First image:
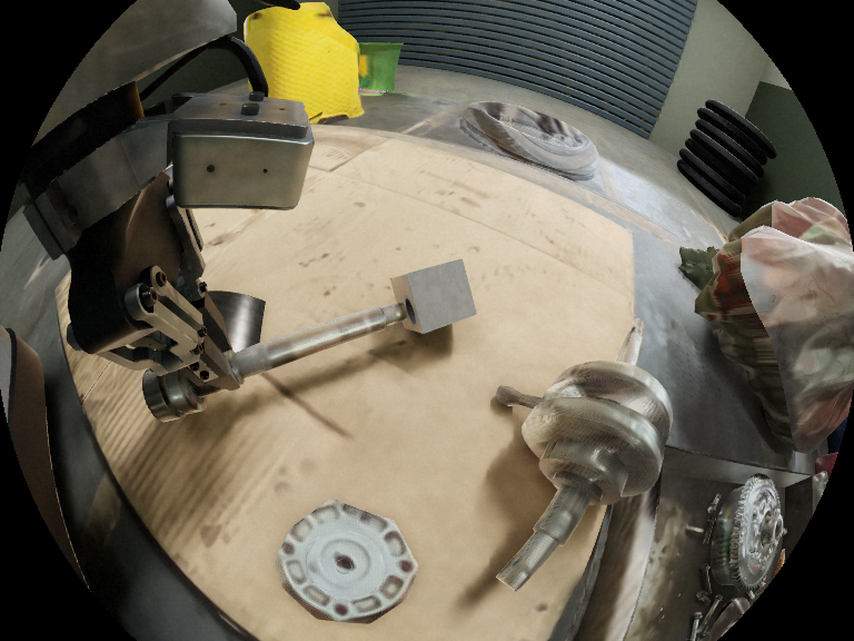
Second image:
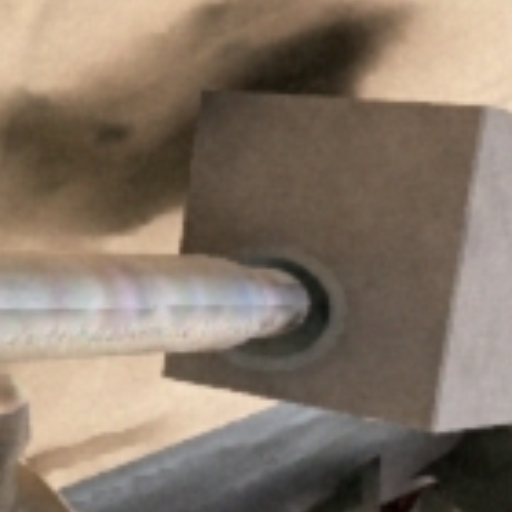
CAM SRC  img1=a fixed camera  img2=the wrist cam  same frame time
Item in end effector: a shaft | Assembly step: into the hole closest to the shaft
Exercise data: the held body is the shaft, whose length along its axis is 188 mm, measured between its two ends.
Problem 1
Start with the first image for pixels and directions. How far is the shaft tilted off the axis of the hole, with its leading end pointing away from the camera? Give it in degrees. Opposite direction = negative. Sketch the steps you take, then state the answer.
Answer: If it were straight, the shaft would be seen about 74° from end-on
It's seen about 73° from end-on
Its rear end leans 74 - 73 = 1° toward the camera, so its leading end points away from the camera
Answer: 1
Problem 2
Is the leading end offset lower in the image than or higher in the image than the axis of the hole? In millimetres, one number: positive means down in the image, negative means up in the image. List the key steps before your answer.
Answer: Leading end at (404, 310), hole at (410, 311)
Gap along the axis ≈ 3.6 mm
Pushed straight in, it lands at (409, 309)
Its miss has a component of 2.5 px up in the image
Scale that way ≈ 1.49 px/mm
Offset = 2.5 / 1.49 = 1.7 mm
Answer: -1.7
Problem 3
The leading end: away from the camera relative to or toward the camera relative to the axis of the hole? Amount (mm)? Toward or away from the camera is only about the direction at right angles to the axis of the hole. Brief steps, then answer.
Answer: The first image: leading end at (404, 310), hole at (410, 311)
The second image: leading end at (265, 301), hole at (266, 307)
Let g be the gap along the axis, d the offset away from the first image's camera, and s the offset downward in the first image
s ≈ -1.7 mm
In the first image it looks 3.7 mm out along the axis: 0.96 g + 0.29 d = 3.7
In the second image it looks -0.8 mm across the axis (down is positive): -1.0 d - 0.01 s = -0.8
Solving: g = 3.6 mm, d = 0.8 mm
Answer: Away, 0.8 mm
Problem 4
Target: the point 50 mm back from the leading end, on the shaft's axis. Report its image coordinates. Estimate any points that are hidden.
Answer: (332, 333)
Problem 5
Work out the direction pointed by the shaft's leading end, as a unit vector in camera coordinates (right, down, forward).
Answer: [0.89, -0.29, 0.35]
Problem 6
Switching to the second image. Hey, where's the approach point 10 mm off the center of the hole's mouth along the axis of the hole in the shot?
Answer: (229, 307)
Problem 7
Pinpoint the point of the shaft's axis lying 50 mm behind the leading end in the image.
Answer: (52, 307)
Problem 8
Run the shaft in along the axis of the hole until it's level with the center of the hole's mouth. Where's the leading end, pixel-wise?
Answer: (277, 302)
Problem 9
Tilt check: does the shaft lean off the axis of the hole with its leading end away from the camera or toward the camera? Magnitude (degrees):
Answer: Away, 1 deg
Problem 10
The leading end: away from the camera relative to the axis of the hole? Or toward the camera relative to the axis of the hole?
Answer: Toward
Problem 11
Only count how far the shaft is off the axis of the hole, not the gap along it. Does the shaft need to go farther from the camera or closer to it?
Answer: Farther from the camera, by 1.7 mm.
